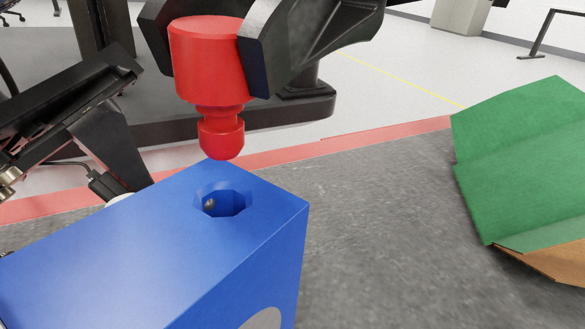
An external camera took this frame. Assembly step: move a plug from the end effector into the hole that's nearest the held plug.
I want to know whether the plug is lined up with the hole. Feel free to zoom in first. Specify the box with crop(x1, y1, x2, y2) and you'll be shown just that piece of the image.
crop(70, 0, 350, 280)
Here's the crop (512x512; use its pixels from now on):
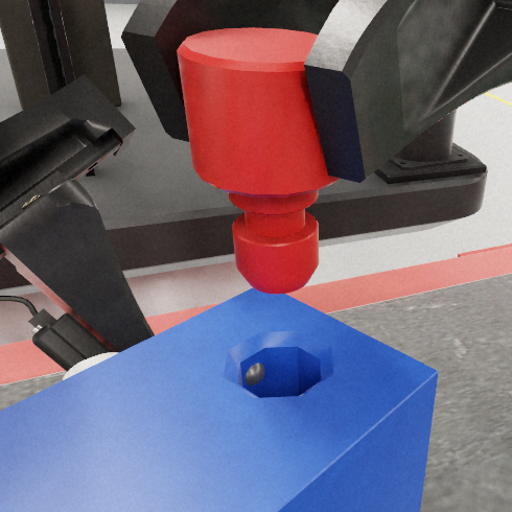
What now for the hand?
Swing the plug's top 2° away from the camera, pivoting on its bottom. Shift the plug 0.6 mm left and 4.8 mm toward the camera. Then push it straight in.
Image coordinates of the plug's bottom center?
[279, 277]
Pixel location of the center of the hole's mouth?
[279, 362]
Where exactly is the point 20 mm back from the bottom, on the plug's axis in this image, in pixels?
[273, 185]
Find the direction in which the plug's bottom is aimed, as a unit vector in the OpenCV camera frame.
[-0.07, 0.82, 0.57]
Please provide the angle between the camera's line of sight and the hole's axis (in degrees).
51
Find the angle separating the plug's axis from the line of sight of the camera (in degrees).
57
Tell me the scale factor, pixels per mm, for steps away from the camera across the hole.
3.0
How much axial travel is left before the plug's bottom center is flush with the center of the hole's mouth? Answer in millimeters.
17.7 mm
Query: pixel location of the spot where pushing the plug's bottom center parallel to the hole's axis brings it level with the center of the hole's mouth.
[281, 348]
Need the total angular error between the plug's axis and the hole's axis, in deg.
2
